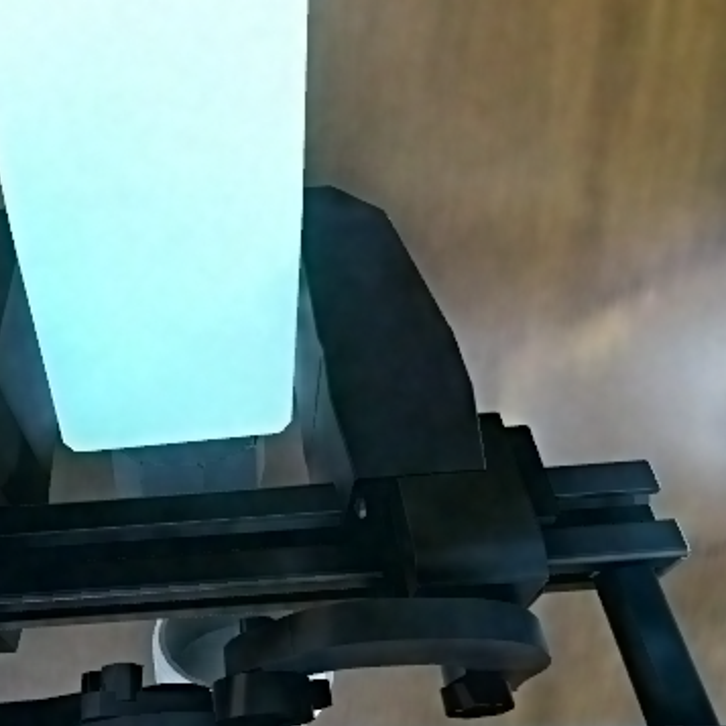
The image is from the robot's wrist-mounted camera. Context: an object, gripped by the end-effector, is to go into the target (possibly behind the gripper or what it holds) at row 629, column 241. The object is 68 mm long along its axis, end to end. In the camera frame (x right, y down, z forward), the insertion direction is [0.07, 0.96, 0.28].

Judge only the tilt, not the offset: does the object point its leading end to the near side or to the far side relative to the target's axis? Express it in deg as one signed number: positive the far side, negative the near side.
0
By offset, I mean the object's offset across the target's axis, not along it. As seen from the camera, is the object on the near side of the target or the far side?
far
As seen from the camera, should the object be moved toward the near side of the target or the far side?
near
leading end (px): (191, 475)
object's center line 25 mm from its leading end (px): (177, 313)
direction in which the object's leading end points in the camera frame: [0.08, 0.96, 0.28]
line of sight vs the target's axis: 51°
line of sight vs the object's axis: 61°
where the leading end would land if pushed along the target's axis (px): (202, 619)
